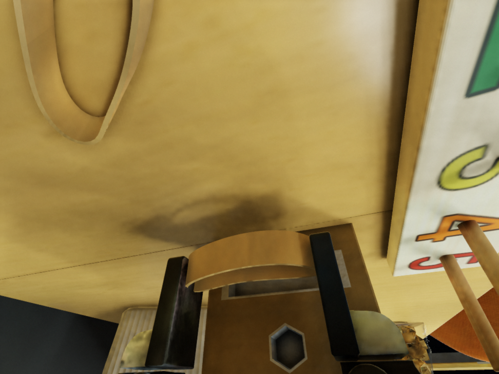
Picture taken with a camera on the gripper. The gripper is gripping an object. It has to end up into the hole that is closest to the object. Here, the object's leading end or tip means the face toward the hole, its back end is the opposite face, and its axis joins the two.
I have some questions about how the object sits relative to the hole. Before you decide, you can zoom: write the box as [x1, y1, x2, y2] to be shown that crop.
[150, 154, 370, 374]
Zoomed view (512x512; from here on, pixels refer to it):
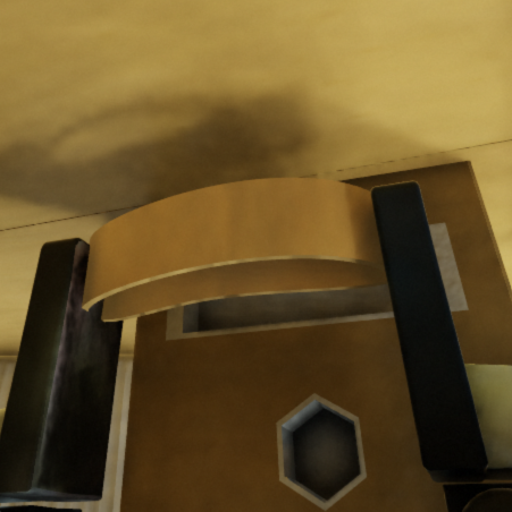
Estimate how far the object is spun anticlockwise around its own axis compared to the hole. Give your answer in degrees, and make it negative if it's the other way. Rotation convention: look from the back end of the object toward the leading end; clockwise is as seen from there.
1.2
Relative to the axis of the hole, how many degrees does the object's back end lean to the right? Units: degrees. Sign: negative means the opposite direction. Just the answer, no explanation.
-0.3
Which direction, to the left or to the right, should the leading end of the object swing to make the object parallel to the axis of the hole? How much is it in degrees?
0.3° left
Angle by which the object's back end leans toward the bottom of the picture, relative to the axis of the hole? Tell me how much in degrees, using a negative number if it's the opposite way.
0.1
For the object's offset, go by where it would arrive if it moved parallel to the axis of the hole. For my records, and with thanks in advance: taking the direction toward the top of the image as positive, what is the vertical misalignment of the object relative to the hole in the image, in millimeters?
-8 mm
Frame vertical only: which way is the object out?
Toward the bottom
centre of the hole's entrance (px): (303, 282)
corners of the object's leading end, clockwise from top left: (108, 256), (379, 211), (395, 283), (101, 323)
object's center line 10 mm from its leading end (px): (220, 247)
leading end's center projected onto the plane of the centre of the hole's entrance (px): (281, 320)
